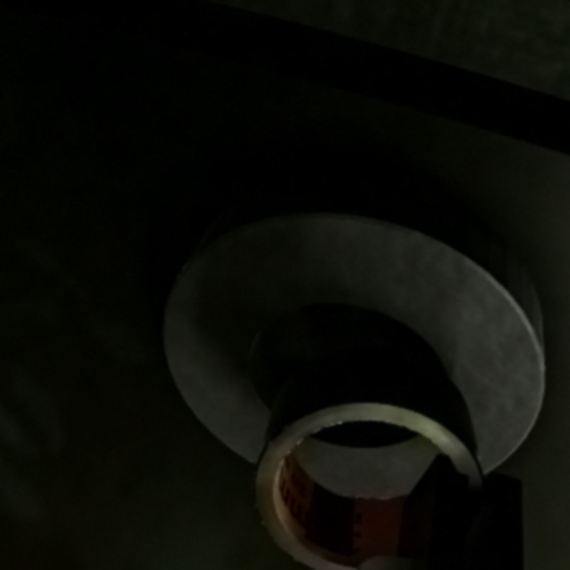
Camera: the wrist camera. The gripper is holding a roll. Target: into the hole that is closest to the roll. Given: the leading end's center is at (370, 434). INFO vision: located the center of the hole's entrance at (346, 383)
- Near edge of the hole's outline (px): (362, 306)
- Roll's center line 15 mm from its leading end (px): (368, 470)
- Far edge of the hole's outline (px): (334, 445)
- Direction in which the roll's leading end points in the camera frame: [-0.07, -0.24, 0.97]
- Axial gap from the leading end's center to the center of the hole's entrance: 9 mm
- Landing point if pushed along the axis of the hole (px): (376, 406)
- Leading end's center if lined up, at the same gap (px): (339, 411)
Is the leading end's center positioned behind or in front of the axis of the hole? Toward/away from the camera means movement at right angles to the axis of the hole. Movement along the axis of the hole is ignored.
Behind
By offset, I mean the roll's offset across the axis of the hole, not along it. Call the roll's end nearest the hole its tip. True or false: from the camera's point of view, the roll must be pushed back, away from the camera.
False
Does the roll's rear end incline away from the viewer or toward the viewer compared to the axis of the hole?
Toward
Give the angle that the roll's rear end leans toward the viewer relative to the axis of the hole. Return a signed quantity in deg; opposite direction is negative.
19
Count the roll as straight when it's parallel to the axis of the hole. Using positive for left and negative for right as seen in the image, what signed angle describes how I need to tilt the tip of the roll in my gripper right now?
-3°
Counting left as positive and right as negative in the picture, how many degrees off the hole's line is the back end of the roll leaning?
-3°
